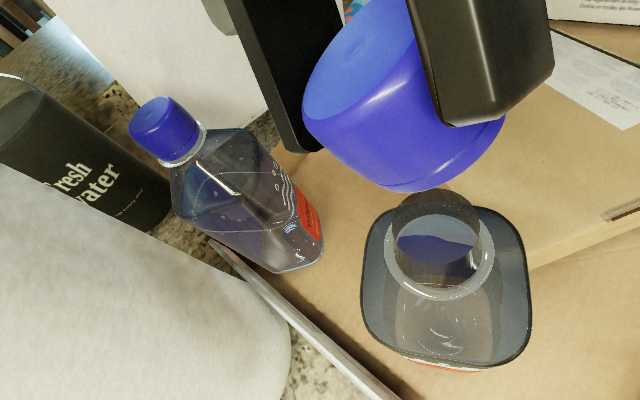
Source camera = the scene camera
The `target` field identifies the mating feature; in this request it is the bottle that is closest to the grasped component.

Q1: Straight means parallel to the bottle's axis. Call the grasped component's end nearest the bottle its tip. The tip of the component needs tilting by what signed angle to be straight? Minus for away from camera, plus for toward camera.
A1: -3°
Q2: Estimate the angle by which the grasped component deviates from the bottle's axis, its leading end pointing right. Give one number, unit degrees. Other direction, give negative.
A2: 27
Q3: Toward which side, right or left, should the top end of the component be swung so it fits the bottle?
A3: right
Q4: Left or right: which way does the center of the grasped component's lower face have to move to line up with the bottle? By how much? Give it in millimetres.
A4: left, 0.5 mm
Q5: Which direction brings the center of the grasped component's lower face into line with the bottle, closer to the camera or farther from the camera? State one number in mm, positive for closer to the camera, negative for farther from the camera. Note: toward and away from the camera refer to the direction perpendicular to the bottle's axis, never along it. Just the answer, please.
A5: 5.9
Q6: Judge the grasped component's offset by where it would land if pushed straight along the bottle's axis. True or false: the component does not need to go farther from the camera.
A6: True
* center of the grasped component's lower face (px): [428, 129]
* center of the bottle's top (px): [433, 223]
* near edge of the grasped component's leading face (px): [431, 191]
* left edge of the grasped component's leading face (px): [369, 158]
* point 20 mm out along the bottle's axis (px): [430, 186]
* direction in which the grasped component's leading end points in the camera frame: [0.72, 0.43, 0.55]
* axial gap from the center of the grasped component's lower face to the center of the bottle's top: 32.0 mm
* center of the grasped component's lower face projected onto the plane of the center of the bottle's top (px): [434, 204]
